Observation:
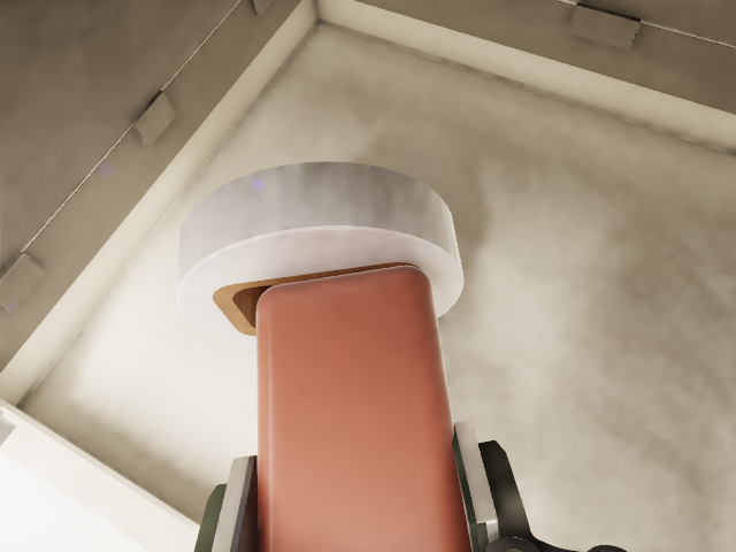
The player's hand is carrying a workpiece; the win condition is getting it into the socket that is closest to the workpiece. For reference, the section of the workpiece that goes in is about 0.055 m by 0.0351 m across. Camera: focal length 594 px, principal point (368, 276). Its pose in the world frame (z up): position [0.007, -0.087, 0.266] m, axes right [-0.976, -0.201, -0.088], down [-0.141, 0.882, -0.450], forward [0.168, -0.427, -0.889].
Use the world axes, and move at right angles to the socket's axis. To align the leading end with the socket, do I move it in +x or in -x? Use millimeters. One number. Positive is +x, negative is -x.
9
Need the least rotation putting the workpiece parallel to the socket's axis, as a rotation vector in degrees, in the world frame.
[0, 0, 0]
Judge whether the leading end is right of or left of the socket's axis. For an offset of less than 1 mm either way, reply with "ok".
Right
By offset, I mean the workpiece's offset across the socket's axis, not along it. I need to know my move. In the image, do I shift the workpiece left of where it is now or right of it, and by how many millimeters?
Left of it, 8 mm
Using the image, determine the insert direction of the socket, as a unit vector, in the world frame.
[0.30, -0.95, 0.00]
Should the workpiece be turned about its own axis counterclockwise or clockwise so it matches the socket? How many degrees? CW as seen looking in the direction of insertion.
Clockwise, 3.3 degrees
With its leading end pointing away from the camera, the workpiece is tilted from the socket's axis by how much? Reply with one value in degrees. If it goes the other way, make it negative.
-0.6
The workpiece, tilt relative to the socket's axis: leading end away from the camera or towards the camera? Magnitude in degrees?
Towards, 0.6 degrees
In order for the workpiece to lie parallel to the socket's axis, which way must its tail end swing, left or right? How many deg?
Right, 0.4 degrees
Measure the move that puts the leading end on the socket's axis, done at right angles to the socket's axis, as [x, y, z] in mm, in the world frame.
[9.2, 2.9, -12.6]
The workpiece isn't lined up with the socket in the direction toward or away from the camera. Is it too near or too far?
Too near
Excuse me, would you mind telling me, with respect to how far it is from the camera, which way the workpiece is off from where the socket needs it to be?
Too near the camera
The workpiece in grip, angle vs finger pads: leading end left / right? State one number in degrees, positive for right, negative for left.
1.2
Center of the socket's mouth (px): (323, 303)
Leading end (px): (347, 290)
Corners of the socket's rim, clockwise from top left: (225, 291), (403, 266), (408, 313), (257, 333)
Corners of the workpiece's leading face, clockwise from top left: (263, 283), (416, 259), (423, 296), (288, 316)
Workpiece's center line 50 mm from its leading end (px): (360, 445)
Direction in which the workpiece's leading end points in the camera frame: [-0.09, -0.89, 0.45]
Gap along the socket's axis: 2 mm
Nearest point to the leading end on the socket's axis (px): (324, 309)
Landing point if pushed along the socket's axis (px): (346, 283)
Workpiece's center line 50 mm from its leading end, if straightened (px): (361, 445)
